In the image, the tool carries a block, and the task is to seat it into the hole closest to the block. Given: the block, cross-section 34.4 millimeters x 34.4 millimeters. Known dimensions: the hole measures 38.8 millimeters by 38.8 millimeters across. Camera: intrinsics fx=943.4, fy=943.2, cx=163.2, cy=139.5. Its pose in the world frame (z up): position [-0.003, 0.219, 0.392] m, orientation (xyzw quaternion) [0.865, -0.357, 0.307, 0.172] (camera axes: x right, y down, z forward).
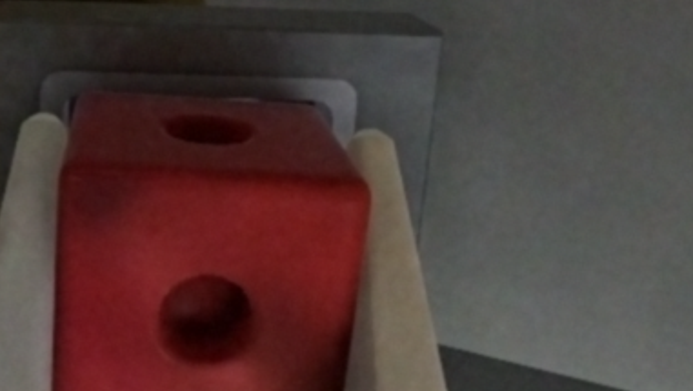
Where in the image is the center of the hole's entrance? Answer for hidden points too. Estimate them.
[193, 224]

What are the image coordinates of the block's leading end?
[189, 207]

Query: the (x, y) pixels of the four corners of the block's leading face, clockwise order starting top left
[78, 87], [318, 102], [292, 317], [68, 306]

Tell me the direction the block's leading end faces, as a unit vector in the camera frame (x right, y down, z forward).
[-0.03, -0.30, 0.95]

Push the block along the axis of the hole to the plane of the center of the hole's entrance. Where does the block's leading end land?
[189, 205]

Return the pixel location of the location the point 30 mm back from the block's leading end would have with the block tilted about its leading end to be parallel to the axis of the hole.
[205, 298]

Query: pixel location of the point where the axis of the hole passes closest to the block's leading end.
[193, 227]

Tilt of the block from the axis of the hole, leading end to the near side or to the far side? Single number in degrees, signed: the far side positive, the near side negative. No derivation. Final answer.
-1

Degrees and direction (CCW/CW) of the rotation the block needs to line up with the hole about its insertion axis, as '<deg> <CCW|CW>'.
2 CCW

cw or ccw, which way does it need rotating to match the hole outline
ccw

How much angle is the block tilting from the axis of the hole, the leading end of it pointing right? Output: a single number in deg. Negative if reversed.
1

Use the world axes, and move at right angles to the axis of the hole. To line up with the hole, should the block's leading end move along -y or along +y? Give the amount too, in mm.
-y, 3 mm

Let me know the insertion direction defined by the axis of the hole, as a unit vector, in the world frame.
[0.58, -0.28, -0.77]

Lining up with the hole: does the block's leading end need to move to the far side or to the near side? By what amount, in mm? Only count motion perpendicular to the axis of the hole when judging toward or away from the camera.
Far side, 3 mm

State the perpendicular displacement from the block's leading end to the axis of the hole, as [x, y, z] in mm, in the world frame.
[-1.4, -2.8, 0.0]
